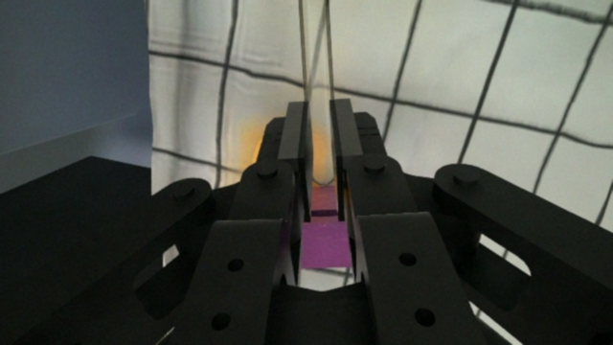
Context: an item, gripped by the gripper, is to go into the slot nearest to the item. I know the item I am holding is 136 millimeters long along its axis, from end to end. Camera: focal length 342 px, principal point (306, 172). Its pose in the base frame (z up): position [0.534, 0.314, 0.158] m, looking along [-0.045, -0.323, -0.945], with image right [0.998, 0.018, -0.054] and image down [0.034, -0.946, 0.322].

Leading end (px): (324, 185)
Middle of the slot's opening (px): (325, 213)
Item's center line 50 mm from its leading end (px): (316, 45)
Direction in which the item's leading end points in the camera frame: [0.07, 0.92, 0.40]
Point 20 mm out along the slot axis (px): (323, 166)
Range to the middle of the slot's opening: 14.1 cm
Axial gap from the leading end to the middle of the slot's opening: 14.2 mm
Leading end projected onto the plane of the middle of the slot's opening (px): (325, 218)
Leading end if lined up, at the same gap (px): (323, 180)

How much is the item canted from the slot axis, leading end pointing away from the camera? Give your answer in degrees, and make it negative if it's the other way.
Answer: 5

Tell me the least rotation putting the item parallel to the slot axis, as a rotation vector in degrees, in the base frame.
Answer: [-5, 0, 0]

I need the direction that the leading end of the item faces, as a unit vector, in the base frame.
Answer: [0.08, -0.99, -0.08]

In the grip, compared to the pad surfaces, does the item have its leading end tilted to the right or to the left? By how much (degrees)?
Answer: 0 deg

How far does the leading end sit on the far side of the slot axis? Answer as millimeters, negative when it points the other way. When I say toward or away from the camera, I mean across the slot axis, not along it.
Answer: -5.2

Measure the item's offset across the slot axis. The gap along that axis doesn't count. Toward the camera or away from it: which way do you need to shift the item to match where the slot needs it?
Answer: Away

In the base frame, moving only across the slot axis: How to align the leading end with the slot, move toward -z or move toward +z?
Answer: -z
